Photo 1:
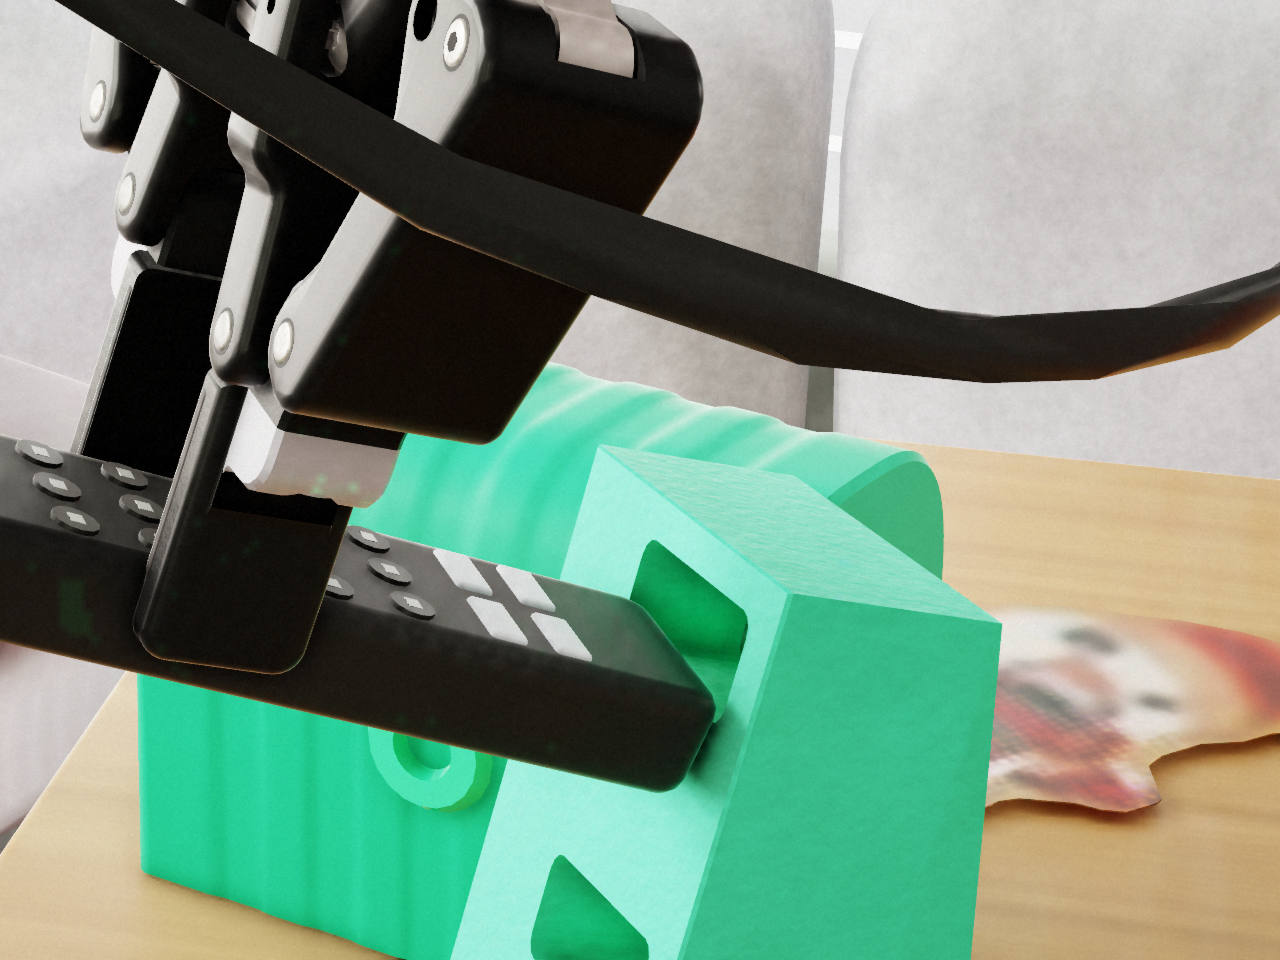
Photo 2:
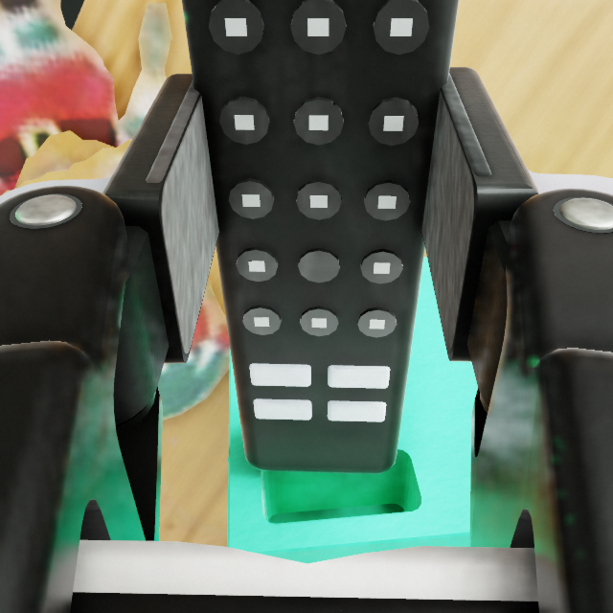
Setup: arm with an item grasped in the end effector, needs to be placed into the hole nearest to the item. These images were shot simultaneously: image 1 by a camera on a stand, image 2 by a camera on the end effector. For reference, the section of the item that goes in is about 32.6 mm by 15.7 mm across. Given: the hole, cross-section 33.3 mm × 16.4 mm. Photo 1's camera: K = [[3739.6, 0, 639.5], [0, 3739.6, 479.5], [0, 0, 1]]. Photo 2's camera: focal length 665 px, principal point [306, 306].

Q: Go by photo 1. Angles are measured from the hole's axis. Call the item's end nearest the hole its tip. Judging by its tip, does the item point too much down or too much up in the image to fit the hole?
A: down

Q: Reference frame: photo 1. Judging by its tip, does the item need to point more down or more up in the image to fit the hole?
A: up

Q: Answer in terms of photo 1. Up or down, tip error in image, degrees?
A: Down 6°

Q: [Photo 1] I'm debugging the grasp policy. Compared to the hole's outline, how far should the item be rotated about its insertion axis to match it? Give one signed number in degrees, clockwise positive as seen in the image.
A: -7°

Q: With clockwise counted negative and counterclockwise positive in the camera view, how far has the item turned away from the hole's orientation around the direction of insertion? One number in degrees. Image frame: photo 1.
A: -7°

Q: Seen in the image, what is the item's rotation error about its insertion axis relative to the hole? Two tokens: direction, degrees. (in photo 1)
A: clockwise 7

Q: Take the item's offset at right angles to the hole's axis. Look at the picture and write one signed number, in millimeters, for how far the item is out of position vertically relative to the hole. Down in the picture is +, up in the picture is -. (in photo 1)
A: +10.0 mm

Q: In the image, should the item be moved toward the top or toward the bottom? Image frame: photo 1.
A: Top

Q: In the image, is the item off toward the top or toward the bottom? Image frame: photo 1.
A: Bottom
